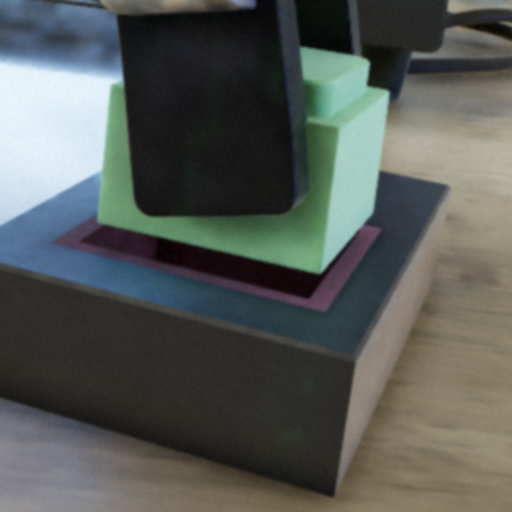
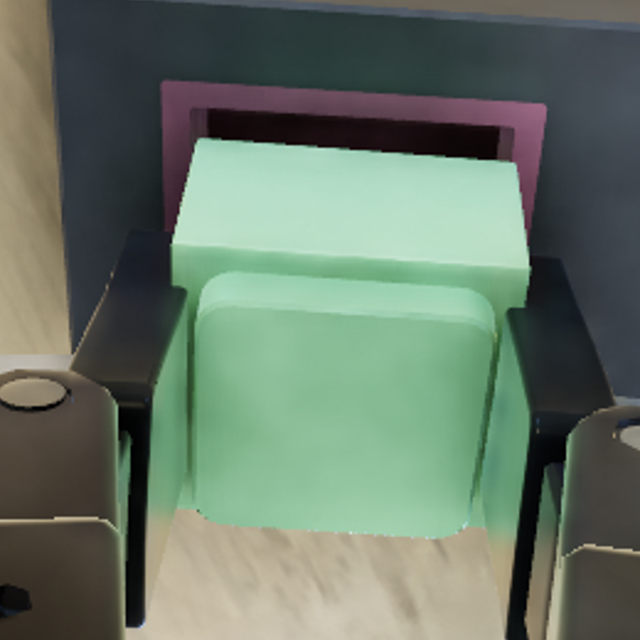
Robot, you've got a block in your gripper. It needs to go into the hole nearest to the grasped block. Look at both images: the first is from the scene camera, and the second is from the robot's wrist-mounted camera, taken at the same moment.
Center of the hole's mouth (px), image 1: [228, 235]
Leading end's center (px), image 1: [242, 218]
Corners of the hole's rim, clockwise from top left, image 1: [78, 241], [164, 184], [360, 229], [309, 299]
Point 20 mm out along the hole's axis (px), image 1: [246, 100]
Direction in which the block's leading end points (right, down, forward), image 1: [-0.12, 0.98, 0.16]
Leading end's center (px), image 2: [346, 280]
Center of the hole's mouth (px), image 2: [345, 250]
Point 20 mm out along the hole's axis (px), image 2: [337, 370]
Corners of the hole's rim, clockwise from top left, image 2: [190, 106], [515, 127], [484, 378], [193, 362]
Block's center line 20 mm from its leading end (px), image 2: [340, 402]
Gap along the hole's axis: 2.9 mm
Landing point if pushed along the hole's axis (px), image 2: [347, 264]
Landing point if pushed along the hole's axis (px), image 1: [240, 237]

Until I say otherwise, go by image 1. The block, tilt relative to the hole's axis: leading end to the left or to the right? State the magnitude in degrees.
Right, 0.7°

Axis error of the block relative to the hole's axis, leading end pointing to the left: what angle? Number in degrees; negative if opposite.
-0.7

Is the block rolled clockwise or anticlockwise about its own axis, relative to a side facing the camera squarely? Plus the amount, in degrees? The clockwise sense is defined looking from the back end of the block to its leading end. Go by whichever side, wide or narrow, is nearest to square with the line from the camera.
Clockwise, 16.4°

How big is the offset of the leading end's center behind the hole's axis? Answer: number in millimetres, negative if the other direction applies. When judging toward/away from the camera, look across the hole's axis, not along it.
-0.2

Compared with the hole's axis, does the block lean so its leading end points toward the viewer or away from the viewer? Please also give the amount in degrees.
Toward, 0.7°

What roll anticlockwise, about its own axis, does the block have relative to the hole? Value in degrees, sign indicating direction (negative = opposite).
-1.2

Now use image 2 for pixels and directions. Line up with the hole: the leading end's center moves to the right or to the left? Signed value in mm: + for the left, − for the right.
0.3

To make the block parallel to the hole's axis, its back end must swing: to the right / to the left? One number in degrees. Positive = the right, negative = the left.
-0.5

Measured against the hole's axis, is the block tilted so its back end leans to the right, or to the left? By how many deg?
Right, 0.5°

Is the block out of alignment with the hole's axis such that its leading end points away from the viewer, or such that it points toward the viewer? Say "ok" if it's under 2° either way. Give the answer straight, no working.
ok
